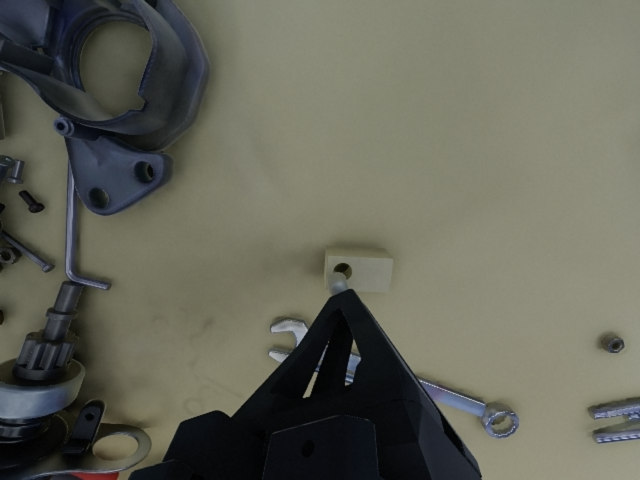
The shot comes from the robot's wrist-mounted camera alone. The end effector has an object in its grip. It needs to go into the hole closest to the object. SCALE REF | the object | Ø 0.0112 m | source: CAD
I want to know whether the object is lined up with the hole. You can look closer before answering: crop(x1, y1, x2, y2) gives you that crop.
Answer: crop(280, 240, 380, 340)
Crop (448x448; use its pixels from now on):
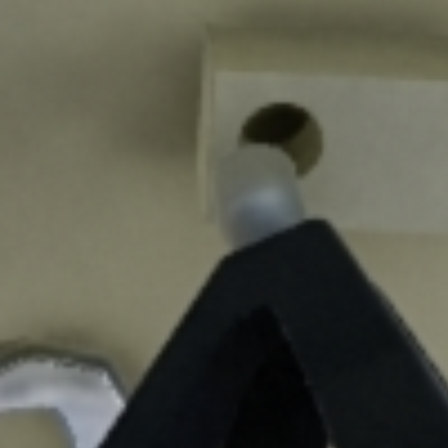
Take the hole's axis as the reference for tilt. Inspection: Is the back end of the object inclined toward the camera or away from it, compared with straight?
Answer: The back end is inclined 20° away from the camera.
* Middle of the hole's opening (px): [280, 143]
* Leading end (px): [253, 175]
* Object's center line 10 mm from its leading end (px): [264, 229]
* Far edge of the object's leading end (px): [261, 205]
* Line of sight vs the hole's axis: 22 degrees
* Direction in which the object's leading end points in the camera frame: [-0.10, -0.56, 0.82]
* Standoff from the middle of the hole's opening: 9 mm
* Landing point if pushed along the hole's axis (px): [247, 150]
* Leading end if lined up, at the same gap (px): [288, 167]
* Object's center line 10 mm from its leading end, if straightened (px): [259, 206]
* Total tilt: 20 degrees
